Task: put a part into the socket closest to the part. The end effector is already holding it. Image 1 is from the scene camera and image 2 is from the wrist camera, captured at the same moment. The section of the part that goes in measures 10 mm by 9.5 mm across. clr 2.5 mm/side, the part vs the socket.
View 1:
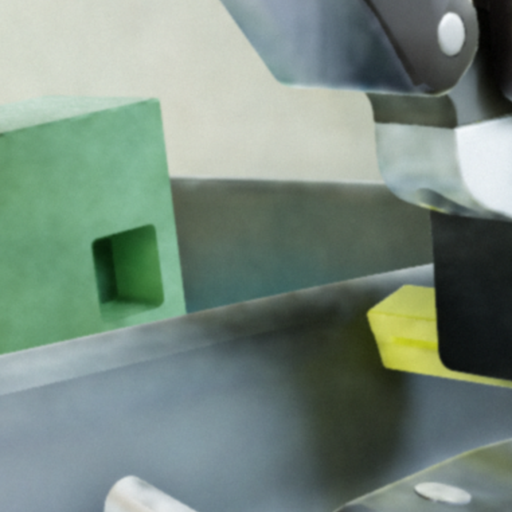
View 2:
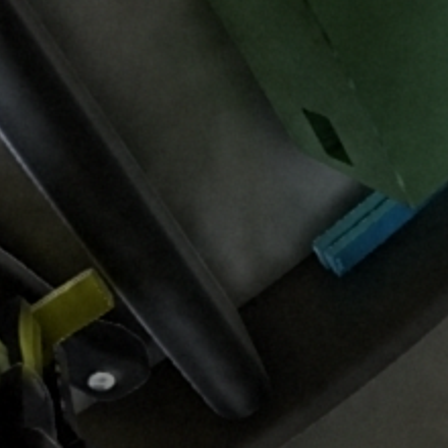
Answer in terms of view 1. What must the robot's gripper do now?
Twist the part 14° clockwise, as seen from its back end. Shift the part 3.2 mm toward the top of the picture. Then guide it straight in.

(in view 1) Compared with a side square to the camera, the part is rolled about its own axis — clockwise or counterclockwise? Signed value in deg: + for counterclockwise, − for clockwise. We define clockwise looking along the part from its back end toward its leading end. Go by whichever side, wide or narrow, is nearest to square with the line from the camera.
34

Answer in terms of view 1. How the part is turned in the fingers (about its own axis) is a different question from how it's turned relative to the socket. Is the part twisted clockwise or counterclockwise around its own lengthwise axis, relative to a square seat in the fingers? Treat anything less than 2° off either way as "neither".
Counterclockwise
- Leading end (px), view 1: (393,326)
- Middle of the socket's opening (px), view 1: (128,273)
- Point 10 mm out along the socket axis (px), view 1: (166,277)
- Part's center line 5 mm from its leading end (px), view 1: (417,329)
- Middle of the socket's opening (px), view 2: (327,137)
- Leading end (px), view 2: (103,285)
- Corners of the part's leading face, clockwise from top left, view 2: (92,265), (114,297), (115,306), (92,273)
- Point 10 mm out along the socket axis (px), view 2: (294,161)
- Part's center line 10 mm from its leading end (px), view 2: (68,308)
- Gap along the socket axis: 62.9 mm
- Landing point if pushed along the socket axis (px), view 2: (320,132)
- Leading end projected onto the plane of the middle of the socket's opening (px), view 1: (128,291)

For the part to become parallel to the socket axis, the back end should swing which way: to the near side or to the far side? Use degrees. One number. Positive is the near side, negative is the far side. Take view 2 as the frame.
0
